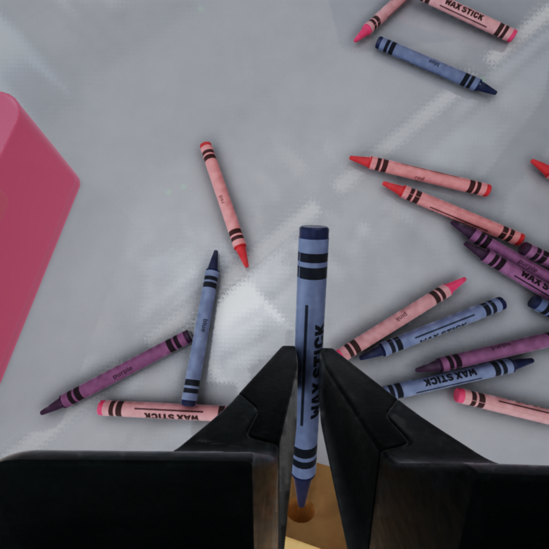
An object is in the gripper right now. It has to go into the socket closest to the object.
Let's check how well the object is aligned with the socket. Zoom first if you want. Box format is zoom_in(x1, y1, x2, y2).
zoom_in(230, 409, 370, 549)
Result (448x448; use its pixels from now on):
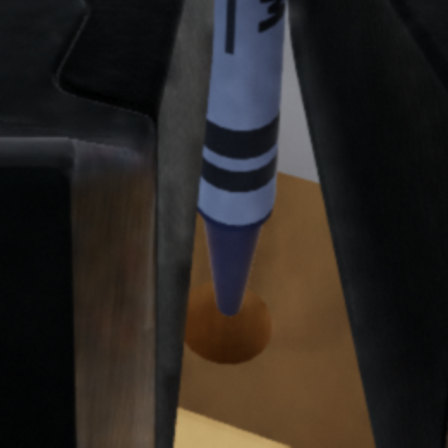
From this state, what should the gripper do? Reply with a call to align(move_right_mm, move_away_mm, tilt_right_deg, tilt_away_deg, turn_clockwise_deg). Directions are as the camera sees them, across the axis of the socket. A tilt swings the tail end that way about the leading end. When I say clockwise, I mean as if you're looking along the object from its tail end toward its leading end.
align(-0.4, 2.4, 0, 0, 0)
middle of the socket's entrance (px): (224, 321)
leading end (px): (228, 309)
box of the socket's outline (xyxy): [177, 281, 272, 364]
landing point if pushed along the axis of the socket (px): (227, 341)
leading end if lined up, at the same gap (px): (226, 288)
